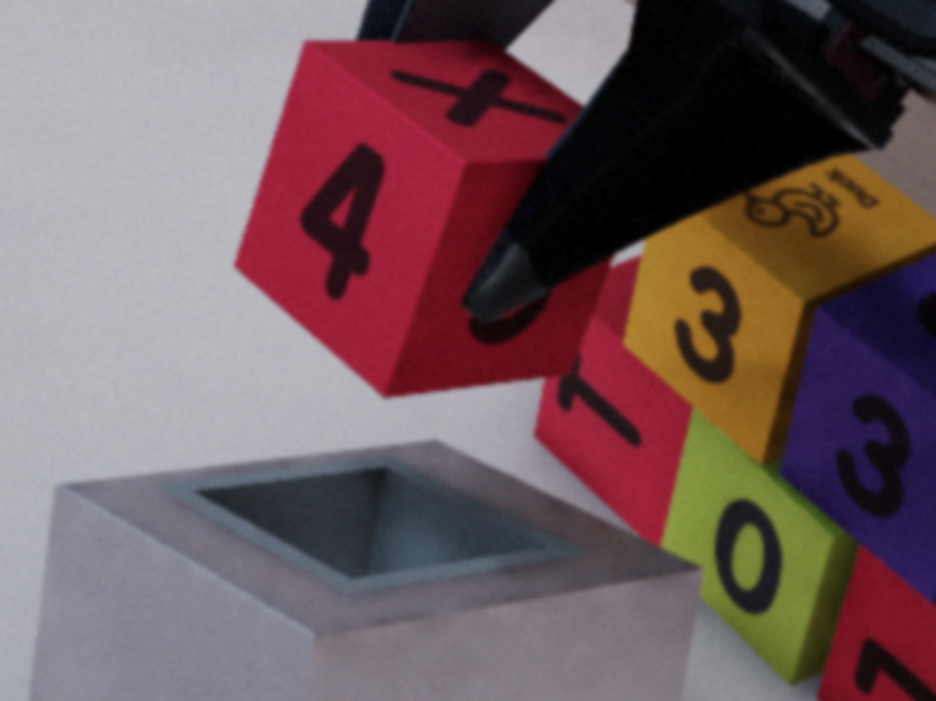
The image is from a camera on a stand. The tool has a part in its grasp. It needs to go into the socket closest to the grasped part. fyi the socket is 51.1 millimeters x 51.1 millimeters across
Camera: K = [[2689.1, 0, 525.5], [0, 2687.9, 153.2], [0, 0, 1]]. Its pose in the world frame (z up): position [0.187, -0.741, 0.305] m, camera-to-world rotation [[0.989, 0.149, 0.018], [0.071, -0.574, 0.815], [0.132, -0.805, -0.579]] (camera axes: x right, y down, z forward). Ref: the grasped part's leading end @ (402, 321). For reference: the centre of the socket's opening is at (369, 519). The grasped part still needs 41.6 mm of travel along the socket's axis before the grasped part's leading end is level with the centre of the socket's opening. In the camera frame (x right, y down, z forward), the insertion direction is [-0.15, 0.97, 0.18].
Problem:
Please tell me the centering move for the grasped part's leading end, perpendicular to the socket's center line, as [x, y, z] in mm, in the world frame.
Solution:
[-0.7, 0.2, -0.1]
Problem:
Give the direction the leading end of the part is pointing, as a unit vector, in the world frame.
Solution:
[-0.17, -0.24, -0.96]
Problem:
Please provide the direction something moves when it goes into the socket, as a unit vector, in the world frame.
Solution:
[0.00, -0.42, -0.91]
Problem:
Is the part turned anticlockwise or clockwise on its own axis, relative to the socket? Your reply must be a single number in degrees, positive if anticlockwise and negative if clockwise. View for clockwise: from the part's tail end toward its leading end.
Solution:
2
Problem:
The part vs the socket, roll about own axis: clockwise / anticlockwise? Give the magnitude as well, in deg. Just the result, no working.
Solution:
2 deg anticlockwise
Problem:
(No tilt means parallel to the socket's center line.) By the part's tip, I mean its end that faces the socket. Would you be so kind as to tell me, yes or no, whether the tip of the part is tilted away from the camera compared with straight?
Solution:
Yes
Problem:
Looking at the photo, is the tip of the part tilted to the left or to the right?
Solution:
To the left.
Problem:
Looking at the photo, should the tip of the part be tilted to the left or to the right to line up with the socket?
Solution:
To the right.
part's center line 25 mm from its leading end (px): (440, 211)
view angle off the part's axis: 65 deg
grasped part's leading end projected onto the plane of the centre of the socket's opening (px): (373, 520)
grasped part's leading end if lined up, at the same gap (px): (398, 320)
